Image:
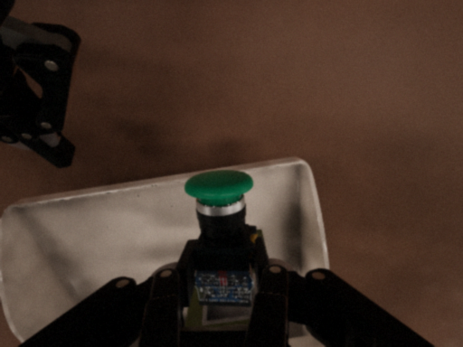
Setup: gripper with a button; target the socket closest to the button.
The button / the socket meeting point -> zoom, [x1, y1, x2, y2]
[120, 107, 360, 347]
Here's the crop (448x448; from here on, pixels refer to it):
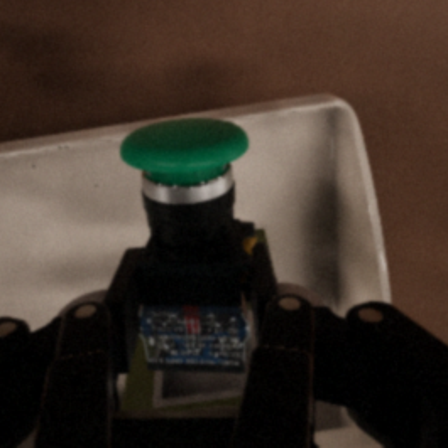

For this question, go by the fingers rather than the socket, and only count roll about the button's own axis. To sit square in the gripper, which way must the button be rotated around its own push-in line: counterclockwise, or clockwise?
It must be rotated counterclockwise, by 5.5 degrees.

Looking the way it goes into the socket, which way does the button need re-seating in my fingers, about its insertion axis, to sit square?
Counterclockwise

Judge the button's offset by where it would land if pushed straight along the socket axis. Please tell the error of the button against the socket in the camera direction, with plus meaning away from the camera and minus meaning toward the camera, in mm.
-8.2 mm

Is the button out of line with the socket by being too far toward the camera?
Yes

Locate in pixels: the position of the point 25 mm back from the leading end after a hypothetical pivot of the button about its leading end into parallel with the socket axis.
[188, 288]

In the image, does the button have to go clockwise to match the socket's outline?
No.

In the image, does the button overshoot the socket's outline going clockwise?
Yes.

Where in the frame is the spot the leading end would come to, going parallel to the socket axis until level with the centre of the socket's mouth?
[209, 374]

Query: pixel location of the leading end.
[201, 339]

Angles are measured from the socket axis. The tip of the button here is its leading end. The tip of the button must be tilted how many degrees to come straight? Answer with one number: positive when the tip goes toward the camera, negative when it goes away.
-8.5°

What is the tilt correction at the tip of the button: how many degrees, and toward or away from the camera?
8.5° away from the camera

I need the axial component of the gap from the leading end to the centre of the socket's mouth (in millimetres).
19.0

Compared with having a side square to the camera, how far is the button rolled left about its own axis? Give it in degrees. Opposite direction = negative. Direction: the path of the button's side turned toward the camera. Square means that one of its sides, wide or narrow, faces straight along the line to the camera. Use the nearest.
10.6

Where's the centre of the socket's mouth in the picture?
[207, 354]

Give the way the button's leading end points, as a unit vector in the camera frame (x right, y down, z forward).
[0.07, 0.96, 0.27]

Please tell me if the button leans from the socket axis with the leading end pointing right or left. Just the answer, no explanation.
left

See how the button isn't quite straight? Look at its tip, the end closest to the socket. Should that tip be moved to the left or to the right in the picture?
Right

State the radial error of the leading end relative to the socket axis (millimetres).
8.3
